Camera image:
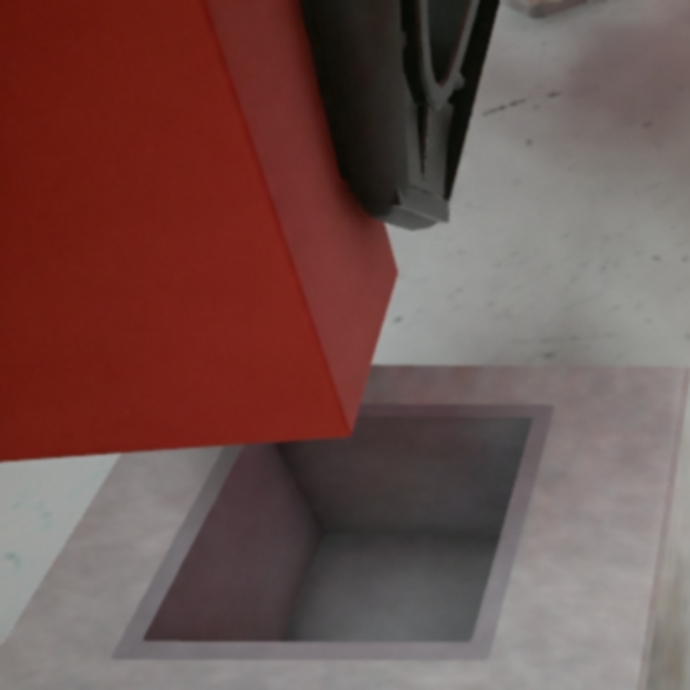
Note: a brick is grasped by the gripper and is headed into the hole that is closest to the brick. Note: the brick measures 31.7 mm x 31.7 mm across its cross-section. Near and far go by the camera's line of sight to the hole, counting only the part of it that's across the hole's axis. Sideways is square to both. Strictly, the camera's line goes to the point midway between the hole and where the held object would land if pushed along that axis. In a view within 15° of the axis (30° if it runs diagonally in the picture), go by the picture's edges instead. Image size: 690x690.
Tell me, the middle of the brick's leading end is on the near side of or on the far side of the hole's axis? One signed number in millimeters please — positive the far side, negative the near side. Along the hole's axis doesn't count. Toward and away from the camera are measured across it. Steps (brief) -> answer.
Lower end at (209, 356), hole at (355, 518)
Gap along the axis ≈ 19.0 mm
Pushed straight in, it lands at (284, 487)
Its miss has a component of 56.7 px to the far side
Scale that way ≈ 6.18 px/mm
Offset = 56.7 / 6.18 = 9.2 mm
Answer: 9.2
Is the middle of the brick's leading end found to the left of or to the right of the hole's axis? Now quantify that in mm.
Left, 4.8 mm
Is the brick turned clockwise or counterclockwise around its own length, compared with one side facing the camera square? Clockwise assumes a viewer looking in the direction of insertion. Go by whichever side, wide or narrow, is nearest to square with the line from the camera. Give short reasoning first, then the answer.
Across its lower end, its midline runs from (32, 367) to (378, 346)
Square to the camera, that would run from (22, 403) to (373, 315)
So it's rolled about 24° clockwise
Answer: Clockwise
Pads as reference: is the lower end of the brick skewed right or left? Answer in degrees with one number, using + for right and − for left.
0
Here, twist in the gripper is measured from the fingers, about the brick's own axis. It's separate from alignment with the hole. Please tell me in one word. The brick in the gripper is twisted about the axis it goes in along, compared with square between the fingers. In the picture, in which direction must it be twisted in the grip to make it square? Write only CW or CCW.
CW
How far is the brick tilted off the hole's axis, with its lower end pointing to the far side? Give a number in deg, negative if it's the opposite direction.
-6
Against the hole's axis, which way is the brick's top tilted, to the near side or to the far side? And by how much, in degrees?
Far side, 6 deg
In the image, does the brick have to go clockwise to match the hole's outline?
Yes.
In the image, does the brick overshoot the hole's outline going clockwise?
No.
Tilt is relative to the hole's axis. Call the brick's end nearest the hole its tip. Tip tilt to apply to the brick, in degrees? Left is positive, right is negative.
-6°
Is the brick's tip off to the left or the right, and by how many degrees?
The left, 6°
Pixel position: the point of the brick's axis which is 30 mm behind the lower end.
(74, 35)
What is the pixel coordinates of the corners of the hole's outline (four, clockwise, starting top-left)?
(258, 415), (533, 417), (470, 642), (141, 641)
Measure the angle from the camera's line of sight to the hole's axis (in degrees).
47 deg
